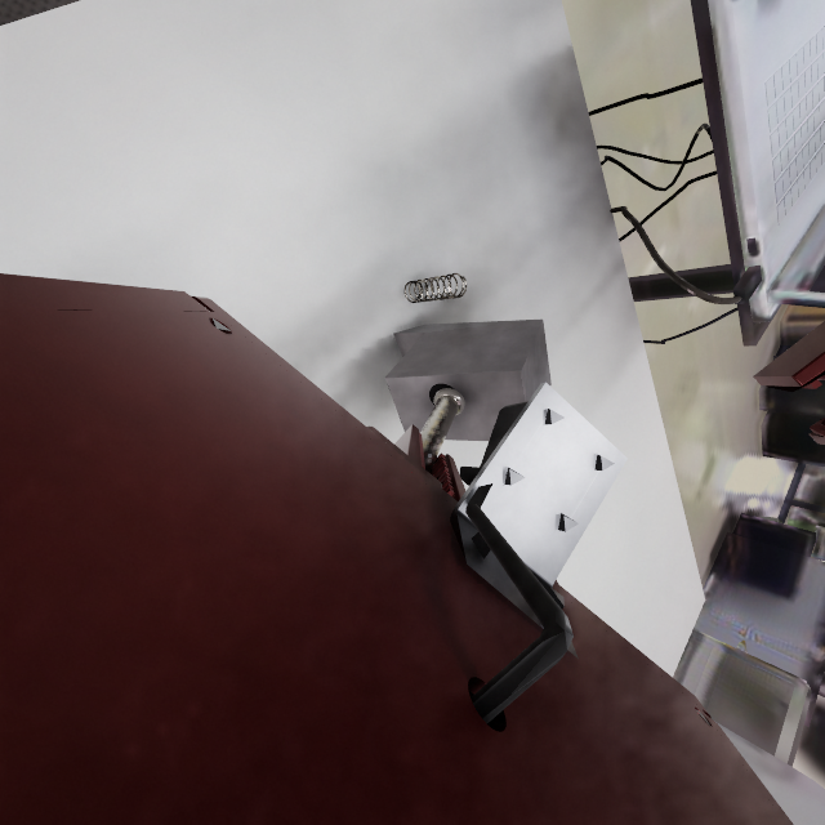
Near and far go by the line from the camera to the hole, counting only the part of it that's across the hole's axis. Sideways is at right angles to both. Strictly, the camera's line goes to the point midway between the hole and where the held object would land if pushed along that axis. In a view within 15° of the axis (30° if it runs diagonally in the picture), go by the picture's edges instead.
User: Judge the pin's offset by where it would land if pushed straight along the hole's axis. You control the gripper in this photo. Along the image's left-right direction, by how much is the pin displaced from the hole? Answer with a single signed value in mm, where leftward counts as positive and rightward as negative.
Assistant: -3.3 mm

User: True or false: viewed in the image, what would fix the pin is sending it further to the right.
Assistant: False

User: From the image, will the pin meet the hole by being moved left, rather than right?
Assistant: Yes

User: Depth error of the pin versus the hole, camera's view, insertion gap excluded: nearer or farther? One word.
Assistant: nearer

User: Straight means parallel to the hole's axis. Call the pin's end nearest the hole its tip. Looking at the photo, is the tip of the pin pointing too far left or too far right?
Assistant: It's pointing too far left.
